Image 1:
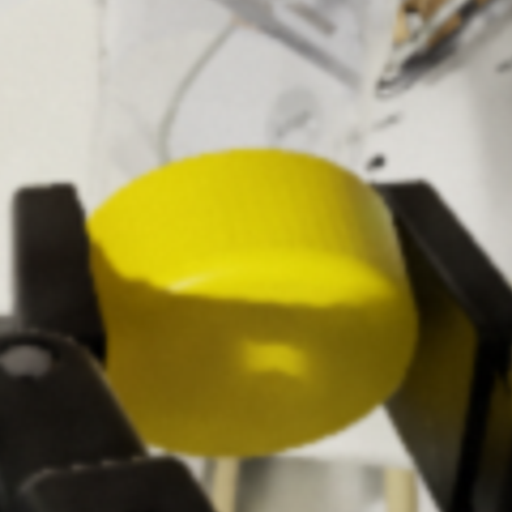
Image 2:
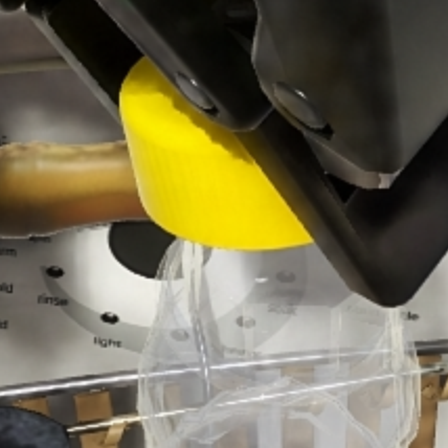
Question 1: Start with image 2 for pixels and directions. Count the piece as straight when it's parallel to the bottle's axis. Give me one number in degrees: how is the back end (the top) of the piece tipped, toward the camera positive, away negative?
-11°
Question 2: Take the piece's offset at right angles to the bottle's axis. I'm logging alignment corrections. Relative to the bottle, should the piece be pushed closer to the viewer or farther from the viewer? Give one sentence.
It should be pushed closer to the viewer.
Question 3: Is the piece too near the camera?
No
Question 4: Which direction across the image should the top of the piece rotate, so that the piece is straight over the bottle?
Right
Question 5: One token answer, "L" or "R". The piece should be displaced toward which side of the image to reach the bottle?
R
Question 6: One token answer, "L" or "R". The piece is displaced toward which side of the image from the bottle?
L
